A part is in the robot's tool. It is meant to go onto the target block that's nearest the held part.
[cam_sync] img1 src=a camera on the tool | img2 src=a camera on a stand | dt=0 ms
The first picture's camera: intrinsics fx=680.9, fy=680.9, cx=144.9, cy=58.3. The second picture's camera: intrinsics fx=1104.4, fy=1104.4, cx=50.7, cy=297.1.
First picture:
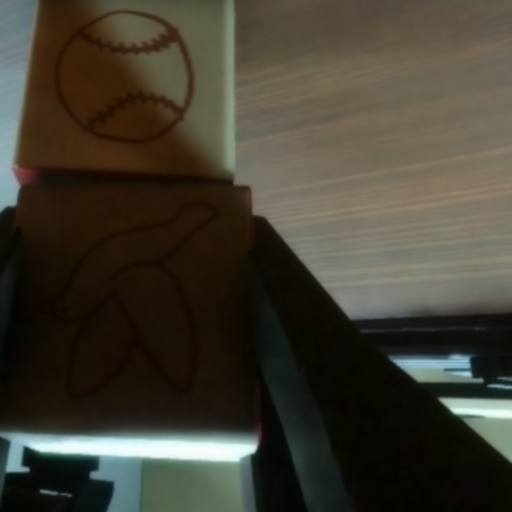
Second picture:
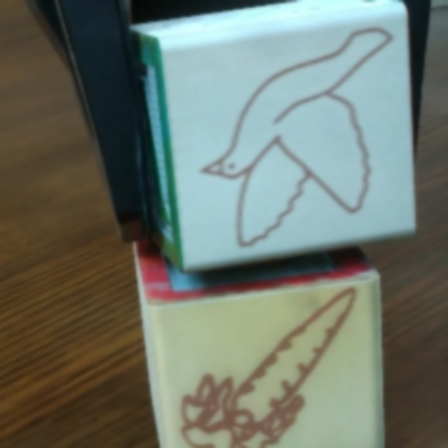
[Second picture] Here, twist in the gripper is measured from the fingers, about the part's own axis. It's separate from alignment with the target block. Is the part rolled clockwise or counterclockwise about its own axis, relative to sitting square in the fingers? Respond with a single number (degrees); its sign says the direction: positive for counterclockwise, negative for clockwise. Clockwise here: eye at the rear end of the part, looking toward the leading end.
7

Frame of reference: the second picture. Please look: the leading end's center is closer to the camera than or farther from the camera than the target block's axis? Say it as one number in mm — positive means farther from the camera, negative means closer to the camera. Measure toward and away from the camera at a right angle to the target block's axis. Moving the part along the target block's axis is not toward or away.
0.5

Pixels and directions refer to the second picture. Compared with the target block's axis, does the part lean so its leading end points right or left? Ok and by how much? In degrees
1 degree right

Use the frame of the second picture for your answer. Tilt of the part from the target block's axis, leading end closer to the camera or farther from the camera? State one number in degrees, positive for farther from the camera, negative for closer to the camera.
-6

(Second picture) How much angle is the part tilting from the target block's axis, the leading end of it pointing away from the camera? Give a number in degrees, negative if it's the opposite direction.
-6

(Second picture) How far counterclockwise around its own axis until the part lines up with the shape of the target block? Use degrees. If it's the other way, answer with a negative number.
-6
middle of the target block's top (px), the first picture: [124, 204]
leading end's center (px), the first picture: [144, 220]
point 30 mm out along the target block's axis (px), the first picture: [107, 432]
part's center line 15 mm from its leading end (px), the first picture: [138, 326]
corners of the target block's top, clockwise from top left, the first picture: [6, 167], [237, 180], [215, 234], [36, 223]
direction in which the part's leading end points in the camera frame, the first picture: [0.05, -0.83, 0.55]
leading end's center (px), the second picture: [267, 232]
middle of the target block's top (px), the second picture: [245, 250]
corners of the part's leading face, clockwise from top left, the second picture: [140, 226], [337, 195], [419, 240], [182, 278]
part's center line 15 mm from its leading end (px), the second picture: [258, 125]
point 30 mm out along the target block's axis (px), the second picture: [228, 34]
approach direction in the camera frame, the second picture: [0.14, 0.91, 0.39]
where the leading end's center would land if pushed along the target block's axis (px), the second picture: [268, 247]
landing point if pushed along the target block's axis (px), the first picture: [145, 206]

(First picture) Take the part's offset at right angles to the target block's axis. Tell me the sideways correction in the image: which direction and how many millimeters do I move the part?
Left, 3.2 mm

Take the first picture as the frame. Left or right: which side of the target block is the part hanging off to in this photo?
right
